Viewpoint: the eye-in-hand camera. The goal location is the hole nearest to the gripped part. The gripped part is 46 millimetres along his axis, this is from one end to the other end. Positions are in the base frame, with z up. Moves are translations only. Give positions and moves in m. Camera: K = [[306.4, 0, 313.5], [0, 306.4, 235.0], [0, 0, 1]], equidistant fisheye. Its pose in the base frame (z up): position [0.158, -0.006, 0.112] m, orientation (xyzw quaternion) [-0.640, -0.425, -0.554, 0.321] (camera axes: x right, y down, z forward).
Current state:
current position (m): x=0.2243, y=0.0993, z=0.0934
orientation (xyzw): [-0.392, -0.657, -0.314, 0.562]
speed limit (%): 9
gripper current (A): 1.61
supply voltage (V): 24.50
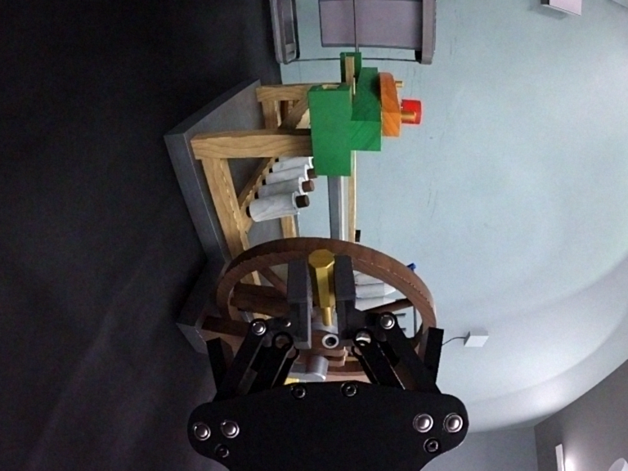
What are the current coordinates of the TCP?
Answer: x=0.2243, y=0.0993, z=0.0934
